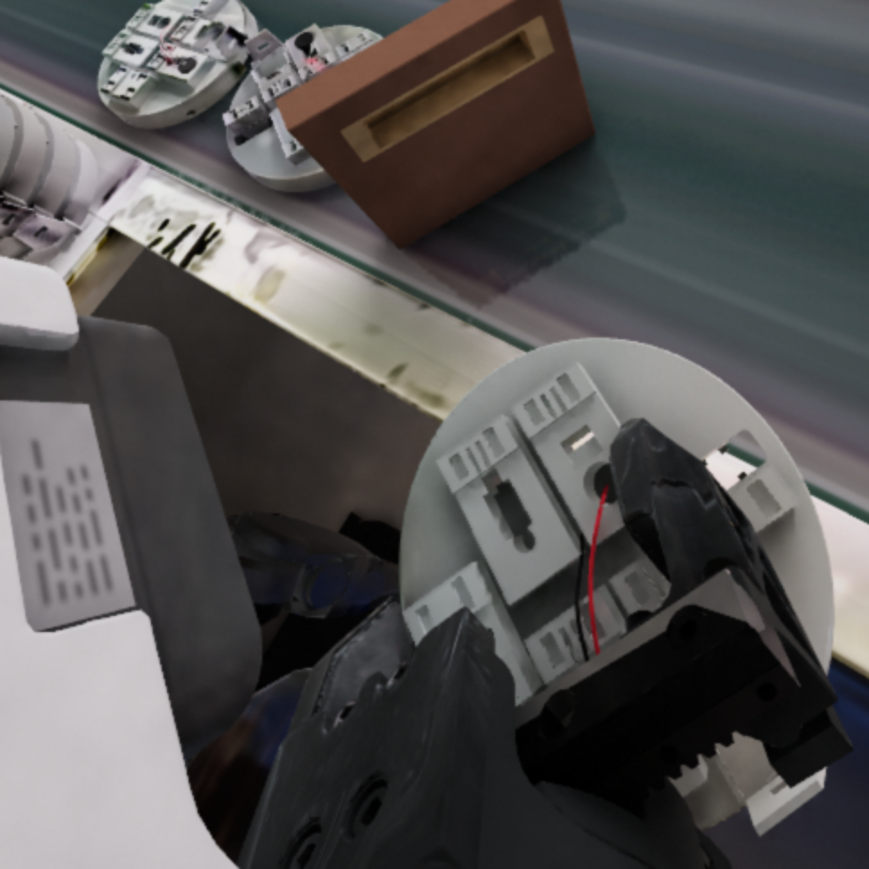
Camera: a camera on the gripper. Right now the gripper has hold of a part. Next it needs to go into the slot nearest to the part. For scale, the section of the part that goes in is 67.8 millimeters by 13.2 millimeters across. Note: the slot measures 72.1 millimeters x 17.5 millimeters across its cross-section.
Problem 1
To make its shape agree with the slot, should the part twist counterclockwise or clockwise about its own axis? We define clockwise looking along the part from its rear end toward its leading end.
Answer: clockwise

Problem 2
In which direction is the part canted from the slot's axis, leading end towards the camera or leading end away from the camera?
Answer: towards

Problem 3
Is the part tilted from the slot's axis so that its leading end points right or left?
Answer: left
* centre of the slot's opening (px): (451,90)
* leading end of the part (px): (498,375)
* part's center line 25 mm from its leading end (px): (543,453)
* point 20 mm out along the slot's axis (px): (472,123)
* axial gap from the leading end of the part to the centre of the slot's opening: 110.4 mm
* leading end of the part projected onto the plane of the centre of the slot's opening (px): (372,126)
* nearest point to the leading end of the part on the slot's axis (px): (597,320)
